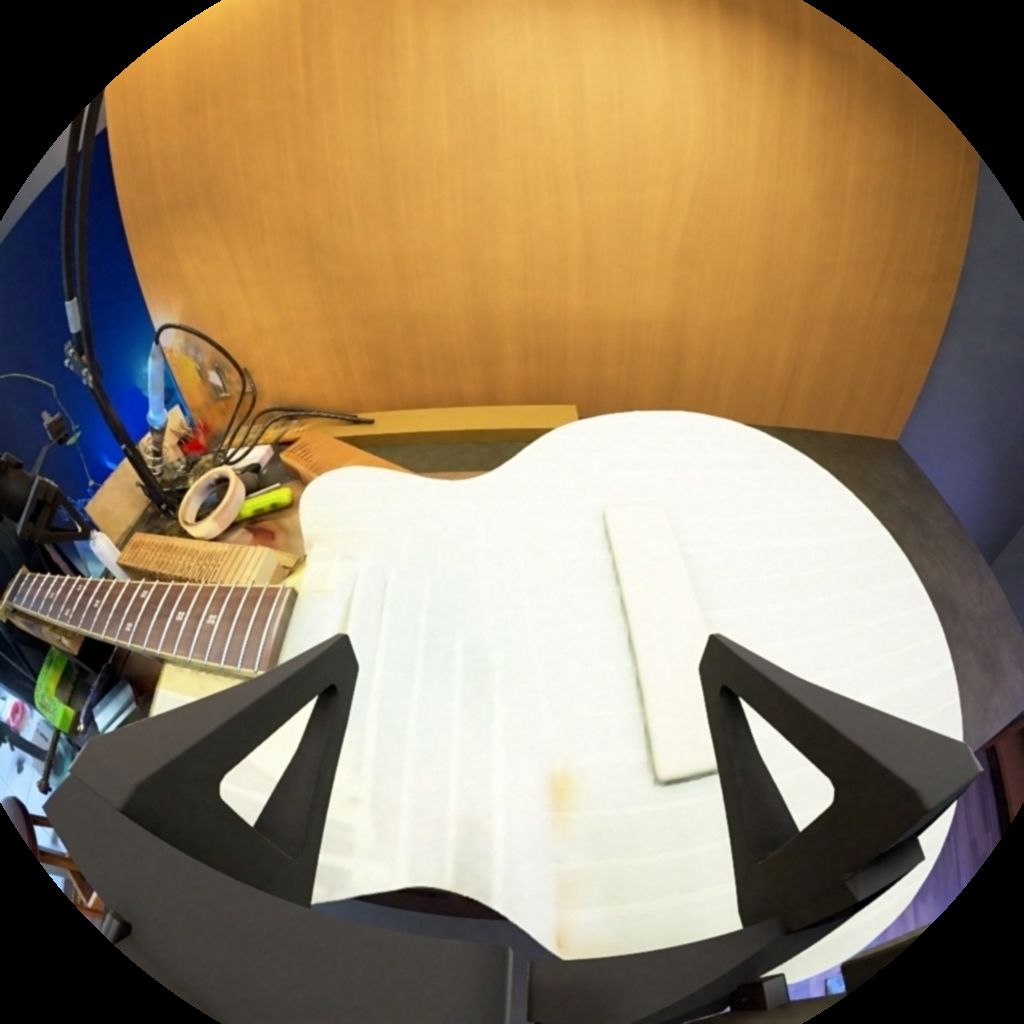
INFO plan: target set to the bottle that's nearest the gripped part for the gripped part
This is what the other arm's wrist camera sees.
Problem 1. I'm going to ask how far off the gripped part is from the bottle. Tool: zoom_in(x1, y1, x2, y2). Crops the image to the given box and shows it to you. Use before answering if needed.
zoom_in(40, 490, 140, 590)
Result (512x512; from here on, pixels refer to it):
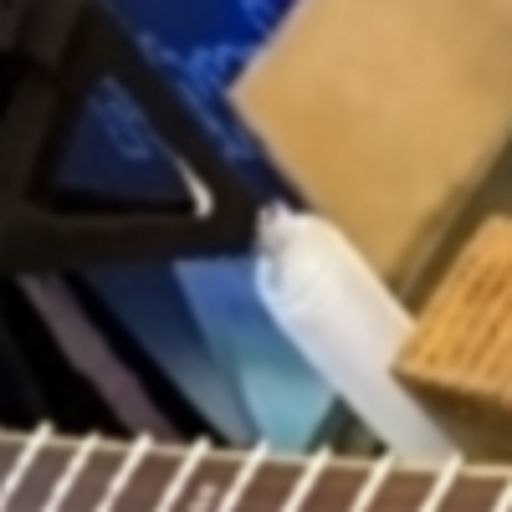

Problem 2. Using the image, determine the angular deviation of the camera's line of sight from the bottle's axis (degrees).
69.1 degrees

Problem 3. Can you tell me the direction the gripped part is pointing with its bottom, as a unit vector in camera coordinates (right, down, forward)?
[0.05, 0.75, 0.66]

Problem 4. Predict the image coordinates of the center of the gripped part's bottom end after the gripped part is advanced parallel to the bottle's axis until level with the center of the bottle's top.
[246, 242]

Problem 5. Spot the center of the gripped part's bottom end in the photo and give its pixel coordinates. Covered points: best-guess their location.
[241, 236]

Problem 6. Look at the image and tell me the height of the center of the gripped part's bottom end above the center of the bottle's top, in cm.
0.2 cm

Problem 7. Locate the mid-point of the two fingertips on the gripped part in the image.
[248, 221]

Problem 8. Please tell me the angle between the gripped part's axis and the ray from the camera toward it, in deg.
71.3 degrees

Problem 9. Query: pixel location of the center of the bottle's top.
[265, 220]
